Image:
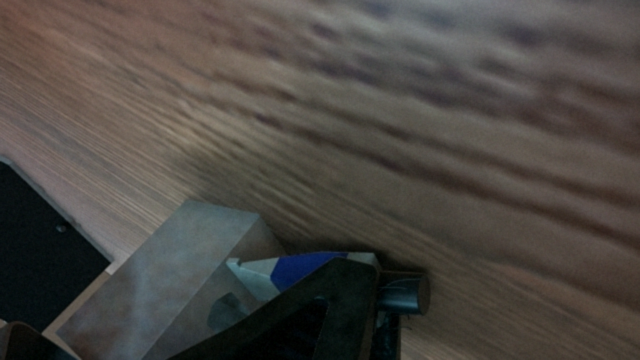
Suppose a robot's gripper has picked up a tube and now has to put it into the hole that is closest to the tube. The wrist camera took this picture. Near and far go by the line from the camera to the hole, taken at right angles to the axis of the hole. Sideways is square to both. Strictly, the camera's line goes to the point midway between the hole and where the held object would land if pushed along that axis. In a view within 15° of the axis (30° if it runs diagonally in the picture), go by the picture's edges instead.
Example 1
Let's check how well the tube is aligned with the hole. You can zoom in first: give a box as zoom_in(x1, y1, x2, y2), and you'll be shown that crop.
zoom_in(120, 40, 440, 360)
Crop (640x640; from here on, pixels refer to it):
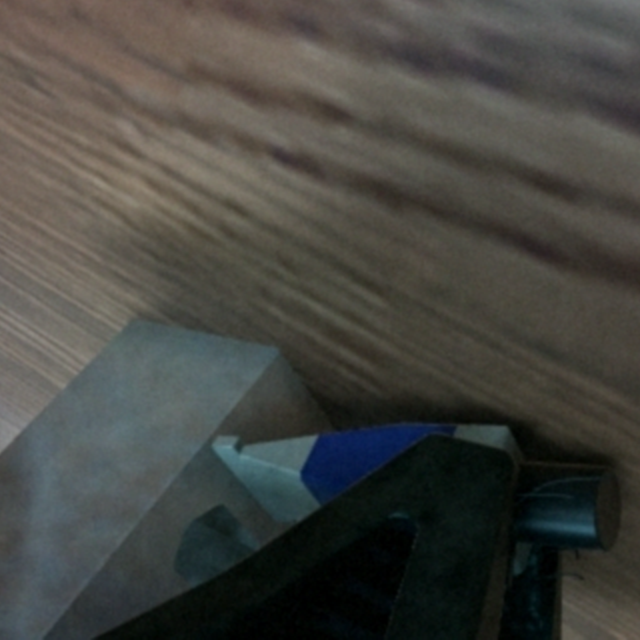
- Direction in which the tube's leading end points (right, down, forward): [-0.85, 0.07, 0.53]
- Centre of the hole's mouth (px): (224, 562)
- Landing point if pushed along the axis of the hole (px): (238, 476)
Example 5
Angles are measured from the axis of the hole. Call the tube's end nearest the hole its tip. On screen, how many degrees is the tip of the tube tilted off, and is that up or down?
12°, down
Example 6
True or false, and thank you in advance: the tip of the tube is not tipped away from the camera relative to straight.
True
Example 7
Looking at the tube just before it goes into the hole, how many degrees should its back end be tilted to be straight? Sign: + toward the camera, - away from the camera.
+4°
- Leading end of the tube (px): (247, 480)
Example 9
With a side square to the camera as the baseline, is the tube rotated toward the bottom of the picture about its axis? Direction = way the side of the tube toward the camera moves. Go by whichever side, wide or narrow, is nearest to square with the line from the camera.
No
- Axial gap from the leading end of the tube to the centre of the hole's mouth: 2.3 mm
